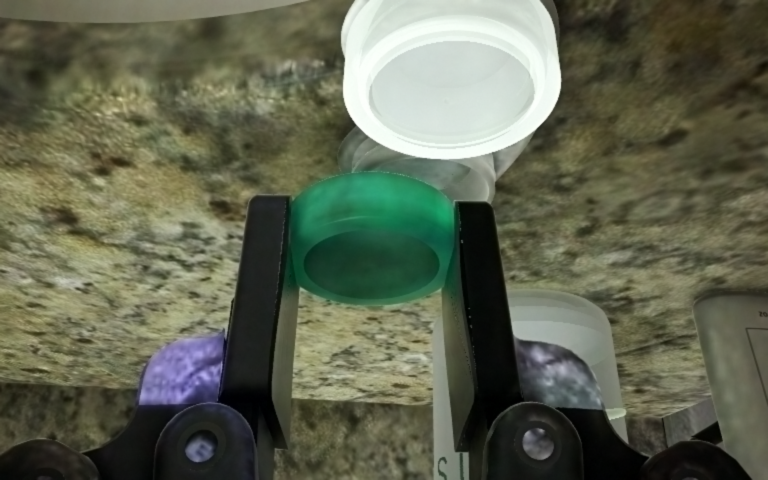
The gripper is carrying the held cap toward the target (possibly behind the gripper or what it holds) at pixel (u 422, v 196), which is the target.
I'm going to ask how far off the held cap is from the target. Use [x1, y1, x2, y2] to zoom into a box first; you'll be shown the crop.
[130, 40, 560, 470]
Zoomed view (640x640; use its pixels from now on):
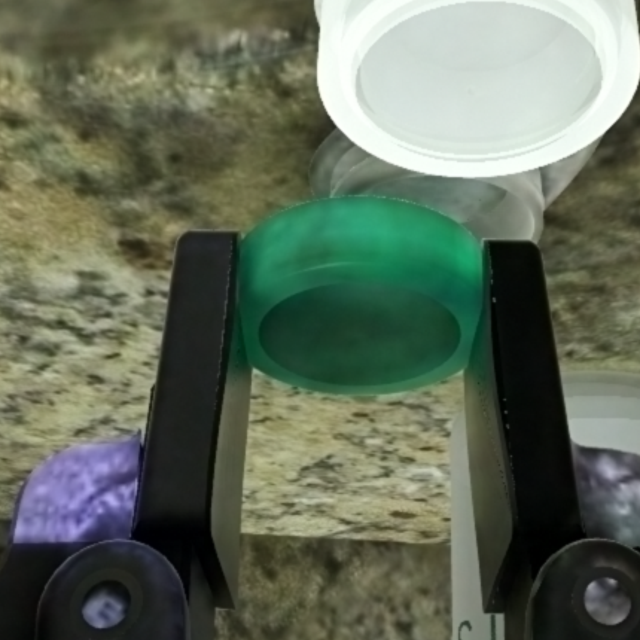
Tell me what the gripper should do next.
Tilt the held cap's tail end 6 degrees farther from the camera, pivoting on its leading end. Shift the held cap 9.2 mm right and 0.8 mm farther from the camera. Then slide it straight on.
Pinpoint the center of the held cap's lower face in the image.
(360, 274)
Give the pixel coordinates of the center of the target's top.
(435, 232)
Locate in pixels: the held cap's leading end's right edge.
(486, 272)
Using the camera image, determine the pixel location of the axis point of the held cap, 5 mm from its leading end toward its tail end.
(359, 308)
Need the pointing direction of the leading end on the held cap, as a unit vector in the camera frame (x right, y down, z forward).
[-0.01, -0.84, 0.55]
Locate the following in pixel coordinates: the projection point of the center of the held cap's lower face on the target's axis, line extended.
(435, 278)
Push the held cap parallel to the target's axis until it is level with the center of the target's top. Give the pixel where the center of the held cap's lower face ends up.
(361, 228)
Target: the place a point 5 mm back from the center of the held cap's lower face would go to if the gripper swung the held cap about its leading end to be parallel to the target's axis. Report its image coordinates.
(358, 311)
